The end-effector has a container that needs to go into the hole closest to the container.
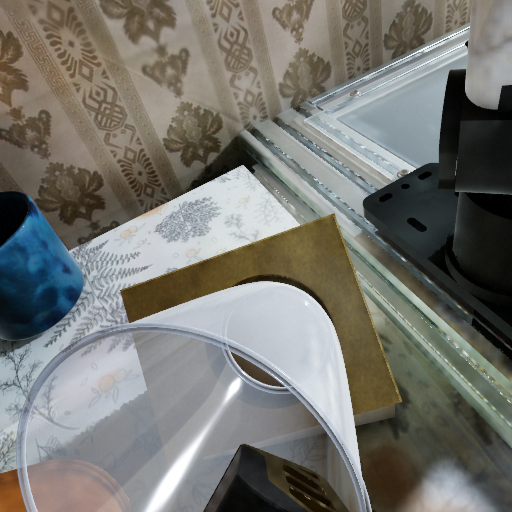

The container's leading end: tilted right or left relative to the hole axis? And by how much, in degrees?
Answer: 4.7° right
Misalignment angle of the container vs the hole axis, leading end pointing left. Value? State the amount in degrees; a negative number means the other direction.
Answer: -4.7
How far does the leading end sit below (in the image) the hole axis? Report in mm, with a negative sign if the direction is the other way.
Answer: -2
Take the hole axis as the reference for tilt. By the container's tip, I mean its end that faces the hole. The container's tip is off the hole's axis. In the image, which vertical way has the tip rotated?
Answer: Up
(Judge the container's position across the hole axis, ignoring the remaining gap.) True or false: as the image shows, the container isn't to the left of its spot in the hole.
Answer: True
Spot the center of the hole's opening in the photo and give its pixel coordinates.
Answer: (268, 340)
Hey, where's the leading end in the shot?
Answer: (275, 338)
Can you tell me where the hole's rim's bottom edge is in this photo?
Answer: (268, 408)
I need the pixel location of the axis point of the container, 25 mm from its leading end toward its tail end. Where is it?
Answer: (260, 363)
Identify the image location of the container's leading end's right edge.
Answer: (335, 341)
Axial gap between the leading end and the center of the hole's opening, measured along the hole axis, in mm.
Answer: Hard to tell when looking along the axis: about 0 to 19 mm. A side view would settle it.
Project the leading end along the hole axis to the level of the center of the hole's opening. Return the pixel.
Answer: (278, 336)
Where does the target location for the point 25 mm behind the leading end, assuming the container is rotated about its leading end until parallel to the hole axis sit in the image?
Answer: (265, 345)
